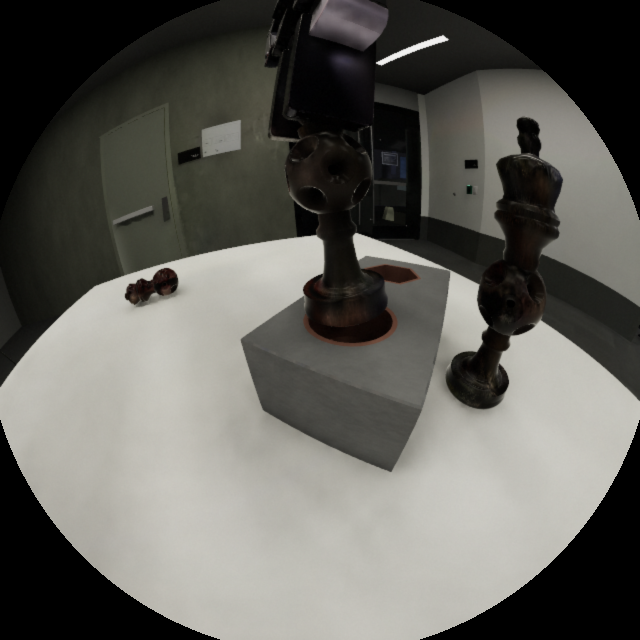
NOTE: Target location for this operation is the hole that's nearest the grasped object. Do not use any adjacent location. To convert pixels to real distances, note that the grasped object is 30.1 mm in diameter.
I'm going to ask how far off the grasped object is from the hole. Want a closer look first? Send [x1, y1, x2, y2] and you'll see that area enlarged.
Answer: [190, 50, 520, 380]
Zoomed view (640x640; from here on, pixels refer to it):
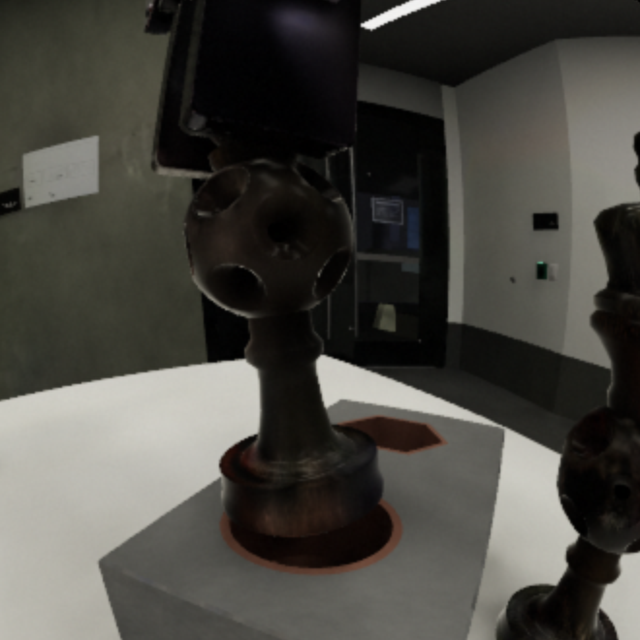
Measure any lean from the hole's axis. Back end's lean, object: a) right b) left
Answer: b
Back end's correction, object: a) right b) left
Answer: a
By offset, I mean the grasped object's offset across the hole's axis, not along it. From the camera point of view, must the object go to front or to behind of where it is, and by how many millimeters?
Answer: To front, 1.9 mm
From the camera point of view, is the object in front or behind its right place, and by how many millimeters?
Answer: Behind, 1.9 mm
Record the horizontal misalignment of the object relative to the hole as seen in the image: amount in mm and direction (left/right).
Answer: 1.7 mm left
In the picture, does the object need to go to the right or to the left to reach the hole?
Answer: It needs to go to the right.
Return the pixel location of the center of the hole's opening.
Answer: (311, 519)
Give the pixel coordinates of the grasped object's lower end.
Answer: (302, 494)
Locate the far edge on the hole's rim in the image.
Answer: (311, 483)
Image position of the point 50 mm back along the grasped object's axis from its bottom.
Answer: (261, 215)
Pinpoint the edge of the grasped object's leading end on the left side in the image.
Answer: (224, 501)
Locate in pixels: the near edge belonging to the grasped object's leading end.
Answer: (301, 540)
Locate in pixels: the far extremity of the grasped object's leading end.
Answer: (303, 460)
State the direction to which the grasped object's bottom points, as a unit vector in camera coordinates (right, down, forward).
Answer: [0.16, 0.84, 0.52]
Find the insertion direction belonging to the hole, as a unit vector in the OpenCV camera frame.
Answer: [0.04, 0.86, 0.51]
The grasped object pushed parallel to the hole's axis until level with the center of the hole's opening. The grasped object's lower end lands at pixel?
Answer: (302, 513)
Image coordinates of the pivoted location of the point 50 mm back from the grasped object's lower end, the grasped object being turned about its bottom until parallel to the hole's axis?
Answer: (299, 213)
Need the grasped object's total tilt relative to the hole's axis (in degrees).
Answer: 7°
